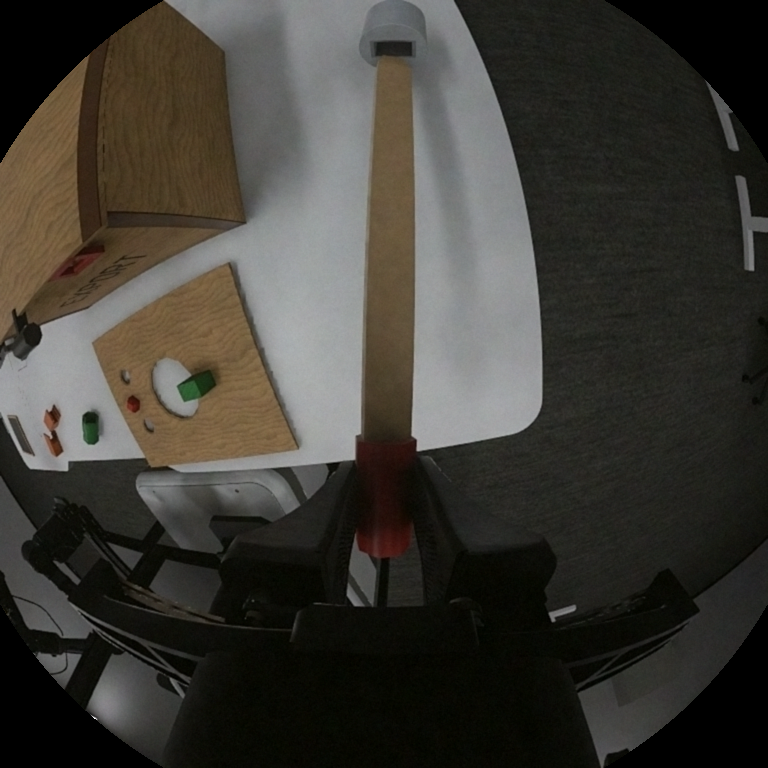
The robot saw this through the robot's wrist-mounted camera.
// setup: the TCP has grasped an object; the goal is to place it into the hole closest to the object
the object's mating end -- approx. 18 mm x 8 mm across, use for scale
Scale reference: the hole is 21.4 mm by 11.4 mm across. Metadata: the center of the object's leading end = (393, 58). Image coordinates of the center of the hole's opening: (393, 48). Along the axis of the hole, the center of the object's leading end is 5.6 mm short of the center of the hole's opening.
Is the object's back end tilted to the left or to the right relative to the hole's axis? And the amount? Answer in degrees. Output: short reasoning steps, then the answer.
Leading end at (393, 58)
50 mm back along its center line: (392, 107)
If it were straight, that would be at (389, 107)
The difference has a component of 2.7 px to the right
At about 2.09 px/mm, that's 2.7 / 2.09 = 1.3 mm
Its back end leans asin(1.3 / 50) = 1° that way, so its leading end points to the left
So: Right, 1 degree

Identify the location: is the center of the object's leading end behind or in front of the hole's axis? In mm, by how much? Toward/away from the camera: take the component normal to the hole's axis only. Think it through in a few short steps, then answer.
Leading end at (393, 58), hole at (393, 48)
Gap along the axis ≈ 5.6 mm
Pushed straight in, it lands at (393, 53)
Its miss has a component of 4.9 px away from the viewer
Scale that way ≈ 1.24 px/mm
Offset = 4.9 / 1.24 = 4.0 mm
So: Behind, 4.0 mm

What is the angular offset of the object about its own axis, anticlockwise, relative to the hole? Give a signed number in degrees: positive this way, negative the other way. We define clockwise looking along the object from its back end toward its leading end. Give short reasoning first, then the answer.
Across its leading end, its midline runs from (381, 56) to (404, 60)
Matched to the hole, that would run from (381, 58) to (404, 58)
So it's rolled about 16° clockwise
So: -16

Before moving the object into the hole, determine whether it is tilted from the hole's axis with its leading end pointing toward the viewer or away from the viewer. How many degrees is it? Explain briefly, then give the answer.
Leading end at (393, 58)
50 mm back along its center line: (392, 107)
If it were straight, that would be at (389, 107)
The difference has a component of 0.4 px away from the viewer
At about 1.36 px/mm, that's 0.4 / 1.36 = 0.3 mm
Its back end leans asin(0.3 / 50) = 0° that way
So: 0 degrees

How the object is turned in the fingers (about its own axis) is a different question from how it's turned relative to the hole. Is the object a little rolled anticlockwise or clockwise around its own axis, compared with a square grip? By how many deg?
Clockwise, 13 degrees

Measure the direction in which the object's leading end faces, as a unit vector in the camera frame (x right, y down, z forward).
[0.02, -1.00, -0.07]

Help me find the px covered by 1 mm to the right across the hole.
1.8

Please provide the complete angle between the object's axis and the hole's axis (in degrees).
1 degree
